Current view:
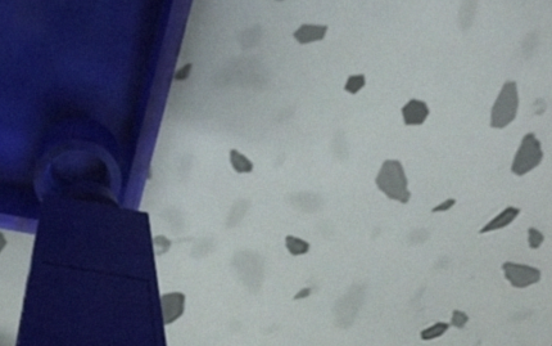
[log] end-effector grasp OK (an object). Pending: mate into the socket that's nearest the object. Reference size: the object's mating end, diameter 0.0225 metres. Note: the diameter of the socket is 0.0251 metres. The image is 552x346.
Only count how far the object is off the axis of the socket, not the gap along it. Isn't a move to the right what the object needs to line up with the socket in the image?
No

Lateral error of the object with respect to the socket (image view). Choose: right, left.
Right

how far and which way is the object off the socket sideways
3.5 mm right

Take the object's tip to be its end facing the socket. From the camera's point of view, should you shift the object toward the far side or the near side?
The far side
